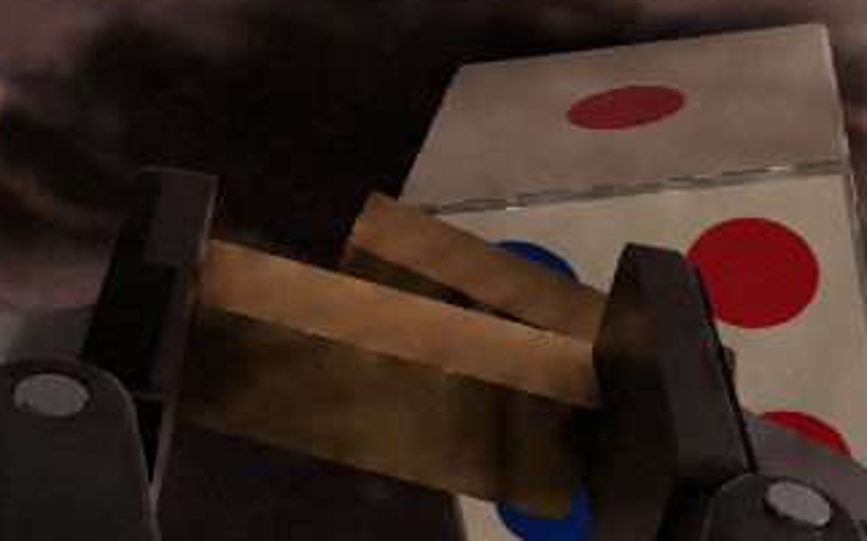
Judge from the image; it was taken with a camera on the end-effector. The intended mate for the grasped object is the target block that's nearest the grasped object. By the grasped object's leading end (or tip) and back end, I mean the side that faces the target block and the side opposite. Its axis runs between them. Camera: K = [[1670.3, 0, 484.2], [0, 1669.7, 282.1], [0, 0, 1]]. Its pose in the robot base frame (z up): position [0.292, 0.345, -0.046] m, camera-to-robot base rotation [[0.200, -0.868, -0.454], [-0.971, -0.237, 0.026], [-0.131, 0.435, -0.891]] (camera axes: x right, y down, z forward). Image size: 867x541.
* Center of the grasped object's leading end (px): [388, 344]
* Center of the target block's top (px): [522, 372]
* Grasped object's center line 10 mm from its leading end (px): [388, 391]
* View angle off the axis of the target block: 30°
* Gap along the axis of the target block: 14.4 mm
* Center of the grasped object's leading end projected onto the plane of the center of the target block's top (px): [412, 283]
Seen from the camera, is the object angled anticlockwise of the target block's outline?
Yes
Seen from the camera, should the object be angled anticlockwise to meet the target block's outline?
No
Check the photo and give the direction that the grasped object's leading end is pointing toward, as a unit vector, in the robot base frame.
[-0.06, 0.18, -0.98]
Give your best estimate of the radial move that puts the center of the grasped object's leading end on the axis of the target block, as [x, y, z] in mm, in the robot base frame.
[-7.6, -14.1, 0.0]
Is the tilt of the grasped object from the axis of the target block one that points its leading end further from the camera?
Yes
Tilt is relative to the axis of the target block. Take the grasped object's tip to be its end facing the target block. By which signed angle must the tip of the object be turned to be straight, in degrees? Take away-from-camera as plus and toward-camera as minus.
-4°
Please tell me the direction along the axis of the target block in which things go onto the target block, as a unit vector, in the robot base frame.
[0.00, 0.00, -1.00]
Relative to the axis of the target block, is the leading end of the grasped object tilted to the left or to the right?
Left
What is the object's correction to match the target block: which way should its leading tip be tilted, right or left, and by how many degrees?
Right, 10 degrees
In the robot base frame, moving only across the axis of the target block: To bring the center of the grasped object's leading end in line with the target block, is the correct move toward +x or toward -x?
-x
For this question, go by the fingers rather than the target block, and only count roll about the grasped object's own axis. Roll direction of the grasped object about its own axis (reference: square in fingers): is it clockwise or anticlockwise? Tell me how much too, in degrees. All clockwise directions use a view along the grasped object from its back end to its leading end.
7° clockwise
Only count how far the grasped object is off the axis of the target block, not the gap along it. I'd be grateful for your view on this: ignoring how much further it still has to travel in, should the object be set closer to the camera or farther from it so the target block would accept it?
farther
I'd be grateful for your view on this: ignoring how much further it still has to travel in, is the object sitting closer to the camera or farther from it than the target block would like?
closer
